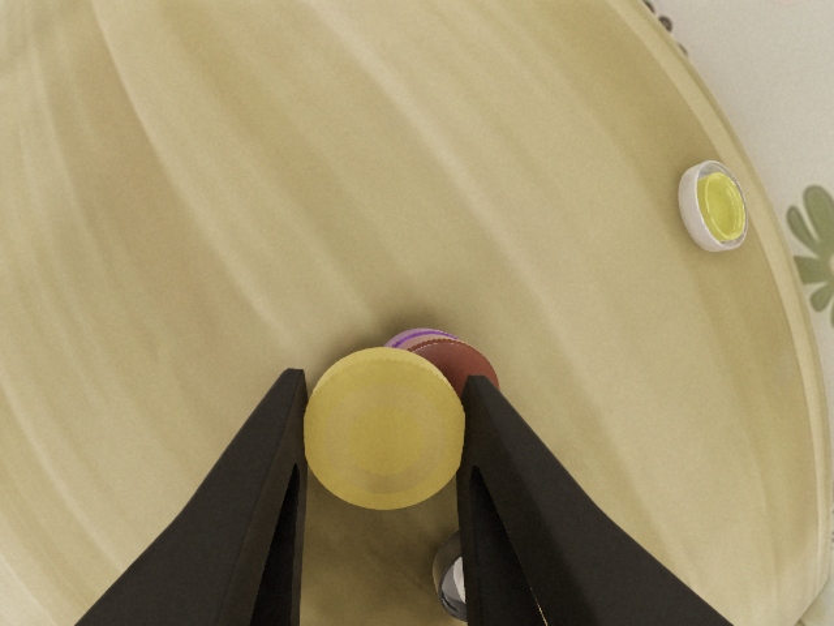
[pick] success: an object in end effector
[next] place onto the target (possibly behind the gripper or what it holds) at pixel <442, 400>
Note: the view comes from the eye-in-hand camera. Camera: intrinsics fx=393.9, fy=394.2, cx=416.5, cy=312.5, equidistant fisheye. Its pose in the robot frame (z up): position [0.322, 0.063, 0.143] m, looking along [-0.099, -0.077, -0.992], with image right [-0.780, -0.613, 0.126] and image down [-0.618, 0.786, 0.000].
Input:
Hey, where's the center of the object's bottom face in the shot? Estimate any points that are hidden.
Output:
(383, 420)
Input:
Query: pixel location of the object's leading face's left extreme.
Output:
(308, 420)
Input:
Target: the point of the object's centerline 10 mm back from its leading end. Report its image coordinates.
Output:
(385, 441)
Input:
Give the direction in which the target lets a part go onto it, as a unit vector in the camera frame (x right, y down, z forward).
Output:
[-0.13, 0.00, 0.99]
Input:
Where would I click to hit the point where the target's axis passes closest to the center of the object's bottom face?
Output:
(455, 415)
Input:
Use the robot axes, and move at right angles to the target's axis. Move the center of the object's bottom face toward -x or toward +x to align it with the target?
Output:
-x
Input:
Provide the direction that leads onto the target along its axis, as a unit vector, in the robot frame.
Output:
[0.00, 0.00, -1.00]
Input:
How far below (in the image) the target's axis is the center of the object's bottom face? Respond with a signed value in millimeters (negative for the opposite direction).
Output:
0.4
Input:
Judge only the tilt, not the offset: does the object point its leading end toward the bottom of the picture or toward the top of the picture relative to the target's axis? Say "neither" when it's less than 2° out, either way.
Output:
Up
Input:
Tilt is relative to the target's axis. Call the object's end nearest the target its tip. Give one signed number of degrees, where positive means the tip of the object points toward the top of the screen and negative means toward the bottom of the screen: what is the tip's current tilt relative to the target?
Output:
6
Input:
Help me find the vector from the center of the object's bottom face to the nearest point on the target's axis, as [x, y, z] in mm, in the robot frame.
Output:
[-11.0, -9.2, 0.0]
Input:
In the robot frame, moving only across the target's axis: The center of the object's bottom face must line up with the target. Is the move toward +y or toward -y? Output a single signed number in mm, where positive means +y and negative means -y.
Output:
-9.2
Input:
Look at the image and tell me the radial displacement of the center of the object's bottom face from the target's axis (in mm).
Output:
14.4 mm
